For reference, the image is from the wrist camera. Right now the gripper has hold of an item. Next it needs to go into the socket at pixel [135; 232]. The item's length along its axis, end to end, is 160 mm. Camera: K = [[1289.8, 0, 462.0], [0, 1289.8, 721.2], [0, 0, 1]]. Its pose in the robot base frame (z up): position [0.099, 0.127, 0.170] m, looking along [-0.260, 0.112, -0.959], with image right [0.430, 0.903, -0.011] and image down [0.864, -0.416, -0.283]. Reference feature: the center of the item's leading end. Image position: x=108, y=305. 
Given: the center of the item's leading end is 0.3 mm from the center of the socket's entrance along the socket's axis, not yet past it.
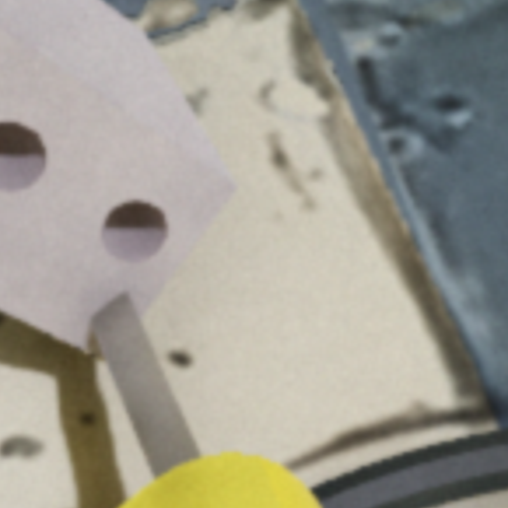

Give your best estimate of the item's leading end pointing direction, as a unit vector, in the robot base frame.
[-0.95, 0.01, -0.31]
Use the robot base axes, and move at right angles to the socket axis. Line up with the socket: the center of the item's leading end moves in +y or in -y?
+y
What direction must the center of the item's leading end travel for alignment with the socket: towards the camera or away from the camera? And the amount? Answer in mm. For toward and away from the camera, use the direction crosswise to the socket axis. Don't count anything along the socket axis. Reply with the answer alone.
towards, 8 mm
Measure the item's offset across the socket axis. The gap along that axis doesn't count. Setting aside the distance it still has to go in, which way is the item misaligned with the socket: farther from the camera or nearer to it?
Farther
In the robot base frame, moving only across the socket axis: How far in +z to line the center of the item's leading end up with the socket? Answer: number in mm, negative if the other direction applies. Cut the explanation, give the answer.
8
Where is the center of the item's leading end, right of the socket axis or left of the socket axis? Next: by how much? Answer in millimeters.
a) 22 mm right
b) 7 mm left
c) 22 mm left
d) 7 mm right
b
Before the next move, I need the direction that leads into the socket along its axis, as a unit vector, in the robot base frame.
[-0.95, 0.00, -0.31]
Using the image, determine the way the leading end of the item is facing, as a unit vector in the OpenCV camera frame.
[-0.39, -0.74, 0.55]
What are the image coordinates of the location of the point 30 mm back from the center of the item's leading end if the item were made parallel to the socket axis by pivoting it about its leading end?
x=173, y=448
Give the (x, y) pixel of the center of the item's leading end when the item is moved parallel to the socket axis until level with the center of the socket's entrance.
x=107, y=304
